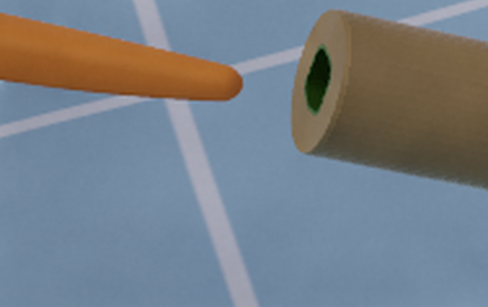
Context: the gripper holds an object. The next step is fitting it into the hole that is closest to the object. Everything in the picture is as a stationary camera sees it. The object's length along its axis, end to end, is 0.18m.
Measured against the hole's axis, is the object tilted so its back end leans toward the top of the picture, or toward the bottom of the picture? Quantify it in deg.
1.6° down

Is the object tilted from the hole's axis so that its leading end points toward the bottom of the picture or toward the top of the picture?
Up

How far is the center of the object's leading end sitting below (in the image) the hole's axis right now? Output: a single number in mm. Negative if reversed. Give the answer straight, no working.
2.3

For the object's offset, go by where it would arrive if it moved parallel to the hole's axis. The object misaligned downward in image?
Yes

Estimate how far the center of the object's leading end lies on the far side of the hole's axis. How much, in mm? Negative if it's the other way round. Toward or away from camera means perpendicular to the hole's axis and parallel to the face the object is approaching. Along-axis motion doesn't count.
1.2

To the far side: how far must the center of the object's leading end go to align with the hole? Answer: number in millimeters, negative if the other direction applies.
-1.2

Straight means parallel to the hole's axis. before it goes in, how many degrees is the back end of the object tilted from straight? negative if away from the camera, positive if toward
-11.5°

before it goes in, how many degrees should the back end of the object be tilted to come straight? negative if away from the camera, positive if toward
+11.5°

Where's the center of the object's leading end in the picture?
[242, 87]

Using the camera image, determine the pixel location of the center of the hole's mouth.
[317, 81]

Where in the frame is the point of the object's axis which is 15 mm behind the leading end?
[103, 62]

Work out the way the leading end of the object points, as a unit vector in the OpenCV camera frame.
[0.95, 0.18, 0.25]

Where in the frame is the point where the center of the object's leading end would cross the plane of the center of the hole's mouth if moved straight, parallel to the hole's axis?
[309, 100]

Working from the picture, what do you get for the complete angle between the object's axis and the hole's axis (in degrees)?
11.6
